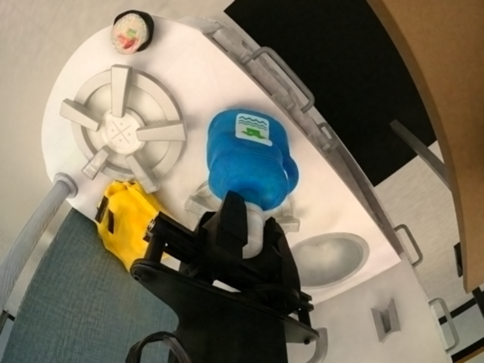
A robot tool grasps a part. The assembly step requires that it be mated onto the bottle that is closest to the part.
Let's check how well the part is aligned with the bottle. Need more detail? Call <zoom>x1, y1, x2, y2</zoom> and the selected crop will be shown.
<zoom>190, 170, 290, 270</zoom>
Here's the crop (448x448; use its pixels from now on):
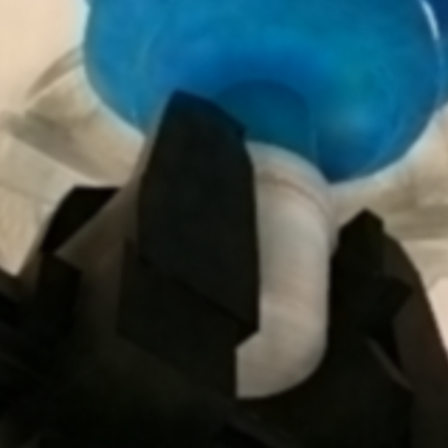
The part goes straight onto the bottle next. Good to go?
No. Swing the part's back end 3° to the far side, pivoting on its leading end. Move the part 2 mm right and 4 mm to the near side. Then slide it straight on.
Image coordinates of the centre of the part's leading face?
[241, 213]
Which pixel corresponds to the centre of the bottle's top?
[259, 183]
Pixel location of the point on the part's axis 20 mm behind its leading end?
[245, 325]
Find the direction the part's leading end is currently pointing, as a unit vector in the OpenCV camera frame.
[-0.02, -0.55, 0.83]
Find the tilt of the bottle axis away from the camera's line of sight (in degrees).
43°
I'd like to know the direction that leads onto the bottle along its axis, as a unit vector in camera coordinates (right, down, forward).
[0.01, -0.60, 0.80]
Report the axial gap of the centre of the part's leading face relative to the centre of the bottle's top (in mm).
2 mm
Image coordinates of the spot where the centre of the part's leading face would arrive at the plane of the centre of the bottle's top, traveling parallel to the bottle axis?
[241, 204]
